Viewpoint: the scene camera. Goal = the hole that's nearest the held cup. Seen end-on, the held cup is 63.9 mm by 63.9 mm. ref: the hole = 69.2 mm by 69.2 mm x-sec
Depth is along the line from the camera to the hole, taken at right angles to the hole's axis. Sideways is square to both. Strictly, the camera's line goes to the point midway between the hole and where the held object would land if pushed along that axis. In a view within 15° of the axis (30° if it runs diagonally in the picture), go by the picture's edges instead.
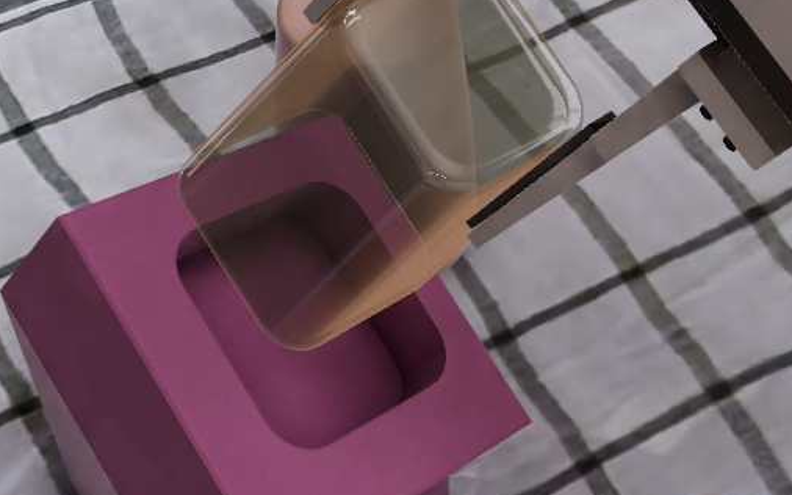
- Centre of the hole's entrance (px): (316, 308)
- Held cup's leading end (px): (307, 223)
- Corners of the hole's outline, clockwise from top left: (157, 243), (337, 170), (462, 368), (291, 466)
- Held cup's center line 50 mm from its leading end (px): (386, 144)
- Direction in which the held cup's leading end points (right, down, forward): [-0.44, 0.41, 0.80]
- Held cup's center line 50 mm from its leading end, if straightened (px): (399, 135)
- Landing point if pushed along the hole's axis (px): (301, 229)
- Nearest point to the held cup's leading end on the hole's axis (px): (322, 302)
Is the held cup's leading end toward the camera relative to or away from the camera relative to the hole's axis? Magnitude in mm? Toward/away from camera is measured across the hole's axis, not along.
Away, 15.6 mm
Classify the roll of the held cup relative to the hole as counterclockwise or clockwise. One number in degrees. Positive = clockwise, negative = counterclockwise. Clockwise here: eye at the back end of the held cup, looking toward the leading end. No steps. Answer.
-2
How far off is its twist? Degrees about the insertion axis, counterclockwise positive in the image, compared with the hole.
+2
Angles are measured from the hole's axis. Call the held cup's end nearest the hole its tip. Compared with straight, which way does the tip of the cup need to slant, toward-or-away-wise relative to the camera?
Toward the camera
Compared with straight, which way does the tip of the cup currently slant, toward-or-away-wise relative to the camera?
Away from the camera
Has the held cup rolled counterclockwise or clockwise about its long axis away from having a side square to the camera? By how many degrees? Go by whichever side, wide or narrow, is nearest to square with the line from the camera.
Clockwise, 15 degrees
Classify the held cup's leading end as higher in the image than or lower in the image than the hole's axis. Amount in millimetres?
Higher, 19.2 mm
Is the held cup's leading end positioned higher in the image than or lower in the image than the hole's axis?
Higher
